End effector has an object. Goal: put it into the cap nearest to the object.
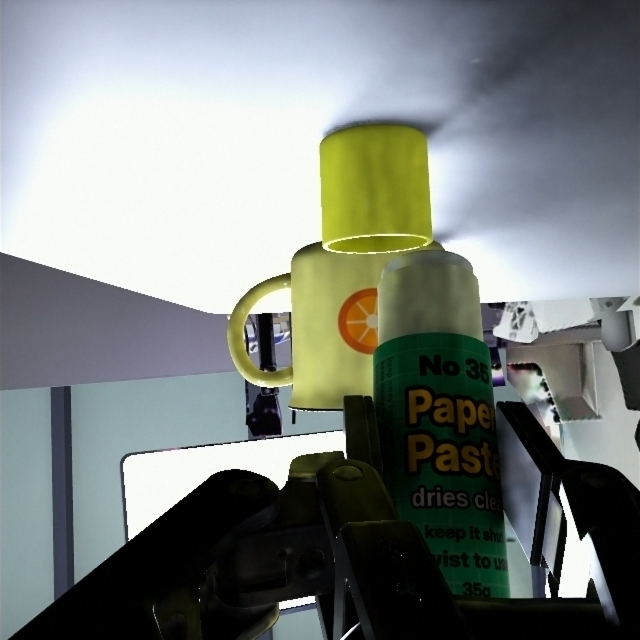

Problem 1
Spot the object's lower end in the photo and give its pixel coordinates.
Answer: [426, 271]
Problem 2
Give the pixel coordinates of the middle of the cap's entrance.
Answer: [377, 244]
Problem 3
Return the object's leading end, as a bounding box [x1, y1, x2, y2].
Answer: [381, 248, 473, 291]
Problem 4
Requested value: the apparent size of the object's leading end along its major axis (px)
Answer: 92 px
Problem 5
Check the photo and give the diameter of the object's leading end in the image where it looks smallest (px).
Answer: 43 px
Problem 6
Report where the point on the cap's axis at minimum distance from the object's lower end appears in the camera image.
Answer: [378, 274]
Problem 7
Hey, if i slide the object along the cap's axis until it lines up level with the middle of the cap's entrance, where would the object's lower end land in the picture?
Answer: [425, 241]
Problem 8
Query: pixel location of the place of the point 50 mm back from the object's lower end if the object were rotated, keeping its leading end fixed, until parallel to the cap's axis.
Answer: [436, 455]
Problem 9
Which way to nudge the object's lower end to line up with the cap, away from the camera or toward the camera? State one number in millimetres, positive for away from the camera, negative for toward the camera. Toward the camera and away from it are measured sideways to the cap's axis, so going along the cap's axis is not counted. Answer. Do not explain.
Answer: 0.3
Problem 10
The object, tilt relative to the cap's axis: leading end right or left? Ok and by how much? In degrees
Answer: Right, 1°
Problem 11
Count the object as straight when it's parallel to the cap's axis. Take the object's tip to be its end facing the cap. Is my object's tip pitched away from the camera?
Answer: Yes.
